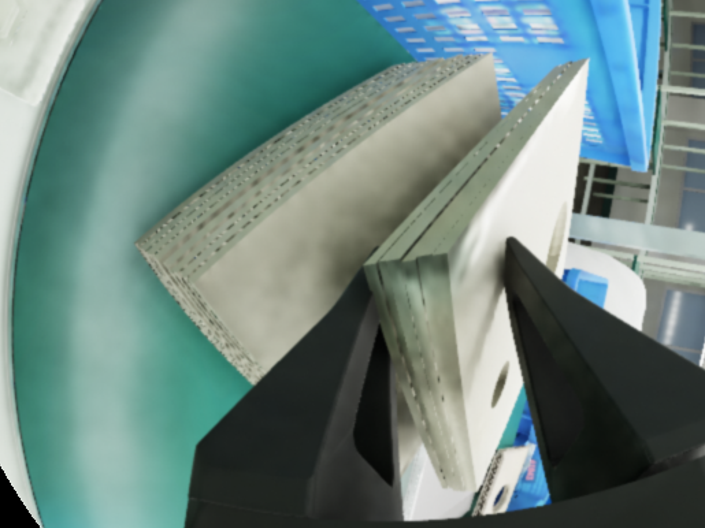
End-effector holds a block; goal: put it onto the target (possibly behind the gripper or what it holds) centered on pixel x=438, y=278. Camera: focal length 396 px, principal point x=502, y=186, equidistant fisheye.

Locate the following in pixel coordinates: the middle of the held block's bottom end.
x=501, y=275
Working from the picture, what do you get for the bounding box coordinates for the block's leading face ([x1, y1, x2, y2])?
[362, 65, 555, 488]
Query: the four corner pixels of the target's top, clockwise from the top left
x=191, y=283, x=492, y=51, x=523, y=270, x=397, y=483
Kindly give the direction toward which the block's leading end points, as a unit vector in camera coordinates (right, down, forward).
[-0.94, -0.19, 0.28]
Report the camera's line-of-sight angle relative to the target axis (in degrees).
59°
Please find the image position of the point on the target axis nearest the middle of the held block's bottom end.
x=485, y=291
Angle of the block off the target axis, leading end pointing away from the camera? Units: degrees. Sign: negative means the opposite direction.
-8
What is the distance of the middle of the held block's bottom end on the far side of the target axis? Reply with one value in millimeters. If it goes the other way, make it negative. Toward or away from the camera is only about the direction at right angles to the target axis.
14.7
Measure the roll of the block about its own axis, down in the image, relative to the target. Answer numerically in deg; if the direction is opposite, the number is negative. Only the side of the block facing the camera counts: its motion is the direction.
-5
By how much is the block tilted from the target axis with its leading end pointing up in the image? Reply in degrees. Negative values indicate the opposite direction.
1
